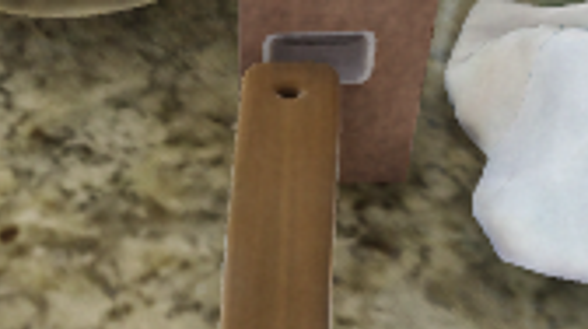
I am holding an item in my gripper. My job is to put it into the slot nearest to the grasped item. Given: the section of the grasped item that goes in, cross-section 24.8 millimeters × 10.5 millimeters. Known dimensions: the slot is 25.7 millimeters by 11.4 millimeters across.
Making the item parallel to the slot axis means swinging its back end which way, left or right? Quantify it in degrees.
0°
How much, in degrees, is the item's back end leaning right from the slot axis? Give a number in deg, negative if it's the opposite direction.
0
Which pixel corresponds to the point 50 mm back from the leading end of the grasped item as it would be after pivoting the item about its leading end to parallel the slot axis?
(288, 202)
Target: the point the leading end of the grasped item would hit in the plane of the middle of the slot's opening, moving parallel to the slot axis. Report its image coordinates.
(290, 65)
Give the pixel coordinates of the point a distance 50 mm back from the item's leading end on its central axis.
(287, 178)
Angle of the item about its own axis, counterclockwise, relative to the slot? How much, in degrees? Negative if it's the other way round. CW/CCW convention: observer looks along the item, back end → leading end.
-1
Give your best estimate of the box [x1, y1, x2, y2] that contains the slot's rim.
[268, 33, 370, 83]
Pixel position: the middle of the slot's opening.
(317, 59)
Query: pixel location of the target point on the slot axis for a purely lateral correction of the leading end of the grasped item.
(318, 72)
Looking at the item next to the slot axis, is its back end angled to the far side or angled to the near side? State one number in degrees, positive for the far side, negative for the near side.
-6
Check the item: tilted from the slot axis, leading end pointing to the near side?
No
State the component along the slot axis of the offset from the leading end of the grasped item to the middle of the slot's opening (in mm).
6.0 mm
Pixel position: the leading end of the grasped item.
(290, 78)
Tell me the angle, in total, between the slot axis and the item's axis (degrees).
6°
